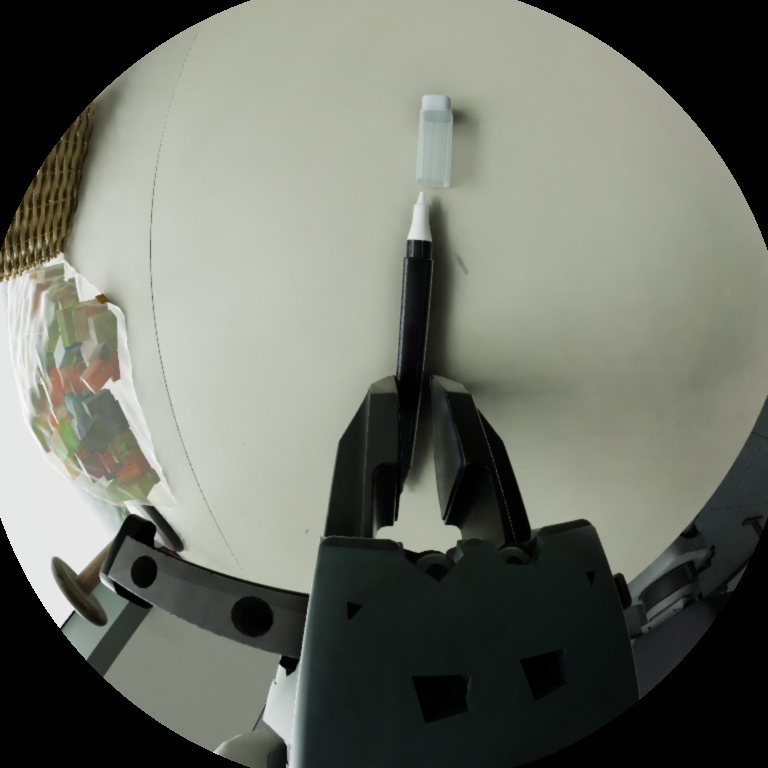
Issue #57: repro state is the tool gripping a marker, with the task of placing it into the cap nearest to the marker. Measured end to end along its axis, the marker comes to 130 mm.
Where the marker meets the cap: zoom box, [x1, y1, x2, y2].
[360, 160, 470, 270]
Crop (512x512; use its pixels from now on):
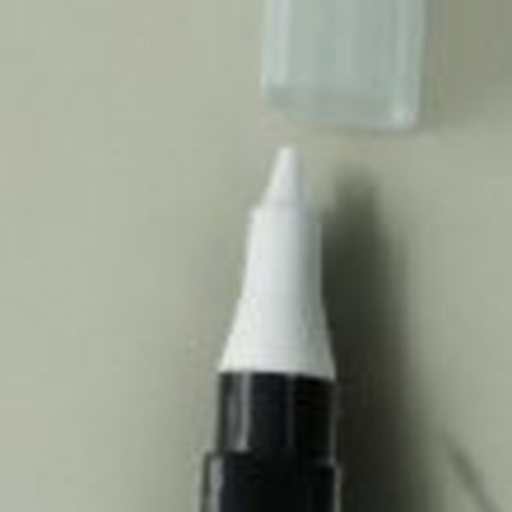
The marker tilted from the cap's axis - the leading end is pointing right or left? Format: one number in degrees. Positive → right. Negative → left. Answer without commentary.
-1
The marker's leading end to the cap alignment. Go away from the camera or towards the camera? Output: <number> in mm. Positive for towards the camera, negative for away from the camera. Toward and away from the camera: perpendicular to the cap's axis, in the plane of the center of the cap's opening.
2.1
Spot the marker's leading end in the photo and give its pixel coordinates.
[289, 145]
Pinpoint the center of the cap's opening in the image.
[340, 107]
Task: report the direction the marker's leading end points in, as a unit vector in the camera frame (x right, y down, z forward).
[0.05, -0.91, -0.42]
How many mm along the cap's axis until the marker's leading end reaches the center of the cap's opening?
2.7 mm
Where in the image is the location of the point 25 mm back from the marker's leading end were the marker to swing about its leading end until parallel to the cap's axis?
[264, 480]
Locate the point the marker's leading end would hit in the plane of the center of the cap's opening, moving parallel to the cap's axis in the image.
[292, 110]
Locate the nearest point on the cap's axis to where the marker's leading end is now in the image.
[337, 142]
